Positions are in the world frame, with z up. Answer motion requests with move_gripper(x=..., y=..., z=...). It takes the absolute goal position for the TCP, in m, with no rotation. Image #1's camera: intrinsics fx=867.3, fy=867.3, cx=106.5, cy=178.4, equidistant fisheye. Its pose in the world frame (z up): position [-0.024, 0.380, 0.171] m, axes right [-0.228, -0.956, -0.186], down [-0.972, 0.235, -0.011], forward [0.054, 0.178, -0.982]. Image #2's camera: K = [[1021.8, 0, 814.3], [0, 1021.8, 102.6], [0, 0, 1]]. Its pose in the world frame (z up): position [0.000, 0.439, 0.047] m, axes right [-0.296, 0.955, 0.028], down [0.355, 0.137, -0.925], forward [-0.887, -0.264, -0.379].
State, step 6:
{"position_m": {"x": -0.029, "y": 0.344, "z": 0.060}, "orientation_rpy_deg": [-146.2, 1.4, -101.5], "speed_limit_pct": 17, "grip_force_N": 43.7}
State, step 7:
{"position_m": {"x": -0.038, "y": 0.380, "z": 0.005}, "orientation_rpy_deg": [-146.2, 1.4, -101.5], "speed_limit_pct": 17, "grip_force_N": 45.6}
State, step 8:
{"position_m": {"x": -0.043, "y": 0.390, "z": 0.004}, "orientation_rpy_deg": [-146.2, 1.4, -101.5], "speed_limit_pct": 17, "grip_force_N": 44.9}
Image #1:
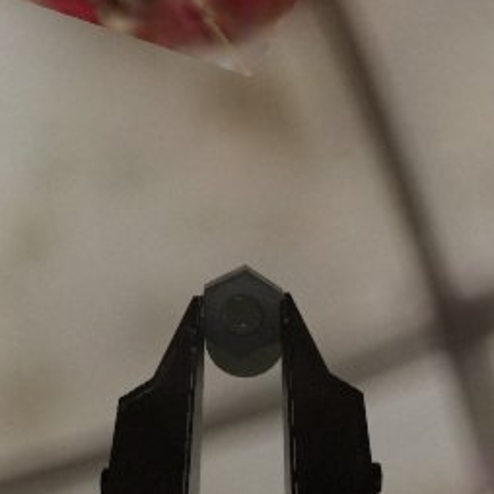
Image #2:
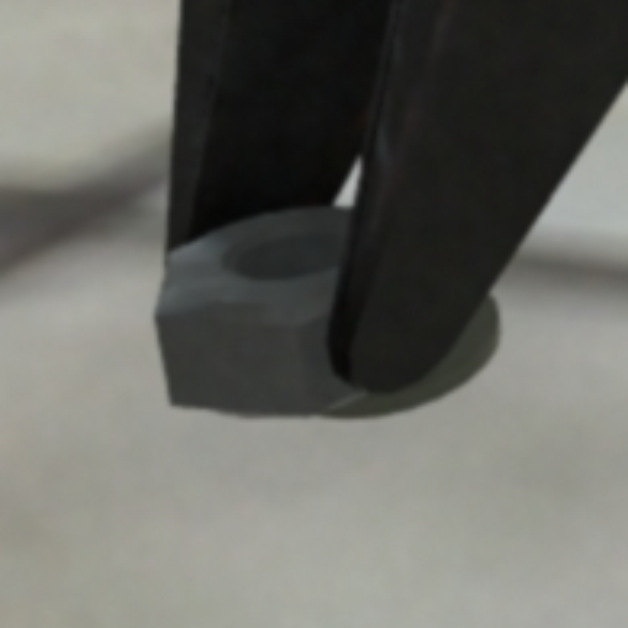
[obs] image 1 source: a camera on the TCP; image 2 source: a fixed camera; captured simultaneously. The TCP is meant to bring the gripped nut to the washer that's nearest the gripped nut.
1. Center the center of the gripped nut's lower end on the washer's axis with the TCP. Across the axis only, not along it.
move_gripper(x=-0.049, y=0.391, z=0.004)
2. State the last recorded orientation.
[-146.2, 1.4, -101.5]
